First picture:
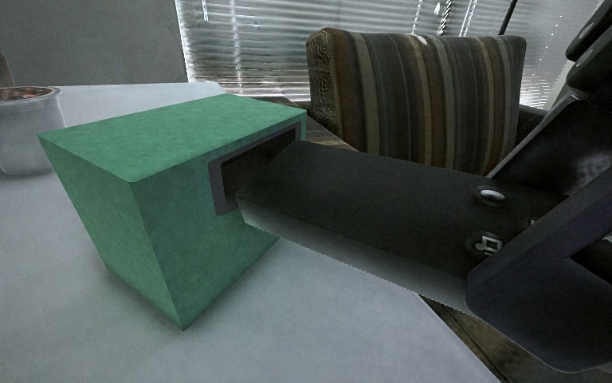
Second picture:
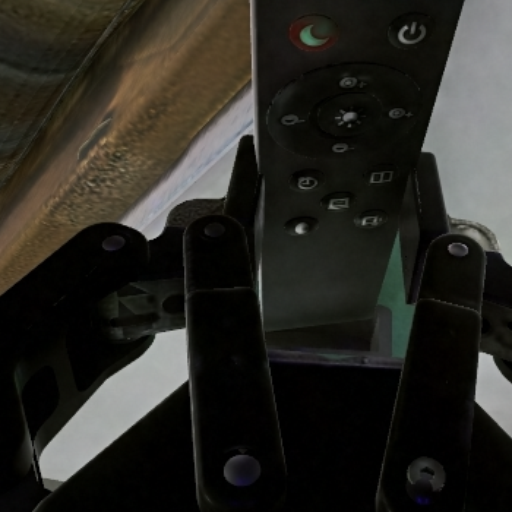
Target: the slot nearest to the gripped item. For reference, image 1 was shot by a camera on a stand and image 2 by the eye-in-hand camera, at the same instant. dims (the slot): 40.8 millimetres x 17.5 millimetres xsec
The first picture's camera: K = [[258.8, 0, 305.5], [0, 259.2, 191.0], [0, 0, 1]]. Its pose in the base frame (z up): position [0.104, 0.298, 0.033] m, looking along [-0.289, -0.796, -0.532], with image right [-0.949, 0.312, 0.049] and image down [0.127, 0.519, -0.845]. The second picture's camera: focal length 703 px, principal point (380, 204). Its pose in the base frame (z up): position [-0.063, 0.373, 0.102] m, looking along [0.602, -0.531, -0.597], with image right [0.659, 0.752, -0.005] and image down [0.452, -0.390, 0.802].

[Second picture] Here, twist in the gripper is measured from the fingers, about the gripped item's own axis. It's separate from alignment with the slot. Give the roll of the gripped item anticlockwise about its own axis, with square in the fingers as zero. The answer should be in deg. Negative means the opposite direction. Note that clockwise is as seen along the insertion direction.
11.6
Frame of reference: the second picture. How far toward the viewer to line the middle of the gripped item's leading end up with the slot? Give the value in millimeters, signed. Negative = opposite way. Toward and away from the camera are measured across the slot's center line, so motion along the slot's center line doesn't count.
7
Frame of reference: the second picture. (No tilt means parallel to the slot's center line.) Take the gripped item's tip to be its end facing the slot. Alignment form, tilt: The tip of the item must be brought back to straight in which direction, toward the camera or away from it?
The tip must be brought back 3.0° toward the camera.
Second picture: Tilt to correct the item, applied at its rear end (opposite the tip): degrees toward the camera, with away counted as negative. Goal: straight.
-3.0°
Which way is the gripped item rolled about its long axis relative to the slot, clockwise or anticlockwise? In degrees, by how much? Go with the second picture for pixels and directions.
11.4° anticlockwise
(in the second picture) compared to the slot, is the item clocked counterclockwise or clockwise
counterclockwise
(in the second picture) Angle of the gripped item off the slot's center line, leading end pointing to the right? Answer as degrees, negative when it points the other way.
0.2
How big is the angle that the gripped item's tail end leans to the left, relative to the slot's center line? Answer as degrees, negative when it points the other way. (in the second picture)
0.2
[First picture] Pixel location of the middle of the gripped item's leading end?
(271, 179)
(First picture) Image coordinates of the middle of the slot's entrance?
(264, 164)
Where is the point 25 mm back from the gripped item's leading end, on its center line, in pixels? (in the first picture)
(329, 196)
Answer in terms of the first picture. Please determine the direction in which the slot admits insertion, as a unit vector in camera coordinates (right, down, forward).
[-0.86, -0.31, 0.41]
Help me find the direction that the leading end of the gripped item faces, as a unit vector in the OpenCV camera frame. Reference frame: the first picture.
[-0.86, -0.26, 0.43]
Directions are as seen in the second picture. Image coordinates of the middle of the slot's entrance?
(321, 325)
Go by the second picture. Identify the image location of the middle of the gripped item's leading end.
(316, 306)
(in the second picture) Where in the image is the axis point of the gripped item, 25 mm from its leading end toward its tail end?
(320, 272)
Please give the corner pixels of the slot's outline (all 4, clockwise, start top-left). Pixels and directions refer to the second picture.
(264, 298), (379, 306), (379, 352), (259, 344)
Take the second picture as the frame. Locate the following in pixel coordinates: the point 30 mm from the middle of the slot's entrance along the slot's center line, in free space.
(327, 281)
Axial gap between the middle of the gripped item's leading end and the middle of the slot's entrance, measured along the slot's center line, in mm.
1 mm
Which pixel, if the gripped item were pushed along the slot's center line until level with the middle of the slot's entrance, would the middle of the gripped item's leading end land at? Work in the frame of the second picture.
(315, 307)
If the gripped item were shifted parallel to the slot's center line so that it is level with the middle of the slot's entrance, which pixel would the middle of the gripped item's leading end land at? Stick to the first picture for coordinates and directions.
(269, 178)
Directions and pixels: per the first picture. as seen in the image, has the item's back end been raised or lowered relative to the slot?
it's been raised.
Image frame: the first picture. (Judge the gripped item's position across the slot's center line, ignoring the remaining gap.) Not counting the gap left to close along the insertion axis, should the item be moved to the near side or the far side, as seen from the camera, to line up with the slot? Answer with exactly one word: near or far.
near
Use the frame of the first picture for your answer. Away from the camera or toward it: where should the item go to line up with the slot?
Toward it
